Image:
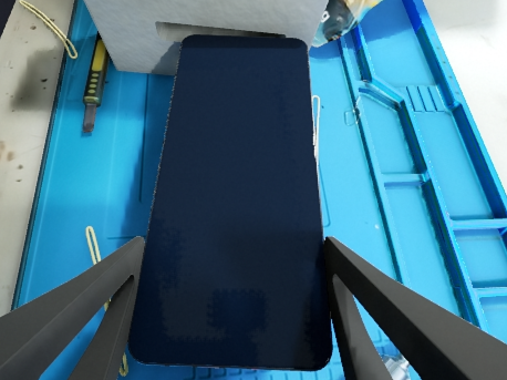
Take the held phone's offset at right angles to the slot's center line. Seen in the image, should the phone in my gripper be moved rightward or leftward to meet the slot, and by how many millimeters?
Leftward, 14 mm
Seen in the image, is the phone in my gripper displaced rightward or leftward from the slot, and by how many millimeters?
Rightward, 14 mm
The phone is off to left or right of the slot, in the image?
Right
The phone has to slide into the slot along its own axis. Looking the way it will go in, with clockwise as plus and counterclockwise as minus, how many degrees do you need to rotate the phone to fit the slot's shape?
+4.3°
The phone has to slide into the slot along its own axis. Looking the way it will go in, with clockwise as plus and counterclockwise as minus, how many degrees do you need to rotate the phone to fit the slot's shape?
+4.3°
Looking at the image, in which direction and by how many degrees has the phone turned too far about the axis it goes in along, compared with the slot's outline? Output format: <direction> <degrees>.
counterclockwise 4.3
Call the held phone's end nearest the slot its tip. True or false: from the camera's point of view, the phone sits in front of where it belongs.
True
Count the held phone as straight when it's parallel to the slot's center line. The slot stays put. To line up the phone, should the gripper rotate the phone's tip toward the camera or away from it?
Rotate the tip 2.6° toward the camera.
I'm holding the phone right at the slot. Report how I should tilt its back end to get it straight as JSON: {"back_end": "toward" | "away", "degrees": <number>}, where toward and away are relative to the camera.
{"back_end": "away", "degrees": 2.6}
